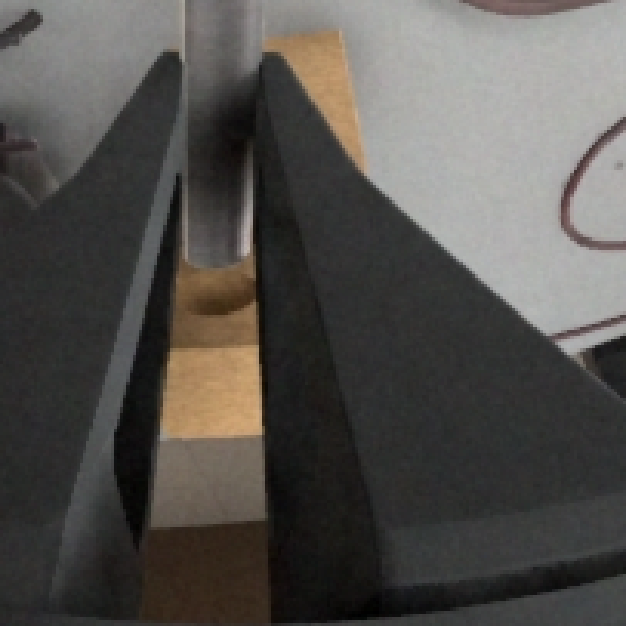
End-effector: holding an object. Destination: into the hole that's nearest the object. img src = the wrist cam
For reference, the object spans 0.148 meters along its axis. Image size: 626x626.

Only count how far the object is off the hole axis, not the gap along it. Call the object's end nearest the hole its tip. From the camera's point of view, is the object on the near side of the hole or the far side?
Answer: The far side.

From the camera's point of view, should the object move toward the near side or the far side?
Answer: Toward the near side.

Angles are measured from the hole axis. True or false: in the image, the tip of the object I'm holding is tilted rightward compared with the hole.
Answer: False

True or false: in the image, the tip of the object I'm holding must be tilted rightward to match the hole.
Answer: True

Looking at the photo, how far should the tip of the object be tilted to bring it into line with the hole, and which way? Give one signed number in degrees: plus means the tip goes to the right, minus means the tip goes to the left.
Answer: 7.4°

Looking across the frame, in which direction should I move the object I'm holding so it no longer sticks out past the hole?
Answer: To the left.

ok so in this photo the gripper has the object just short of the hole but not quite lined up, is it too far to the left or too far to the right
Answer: too far to the right

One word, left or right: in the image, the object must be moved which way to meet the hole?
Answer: left

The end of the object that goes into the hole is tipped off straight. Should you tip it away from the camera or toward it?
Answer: toward

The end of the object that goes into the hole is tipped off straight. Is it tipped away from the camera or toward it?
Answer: away

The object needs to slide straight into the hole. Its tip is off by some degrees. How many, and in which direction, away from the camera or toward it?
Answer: 6.7 degrees, away from the camera.
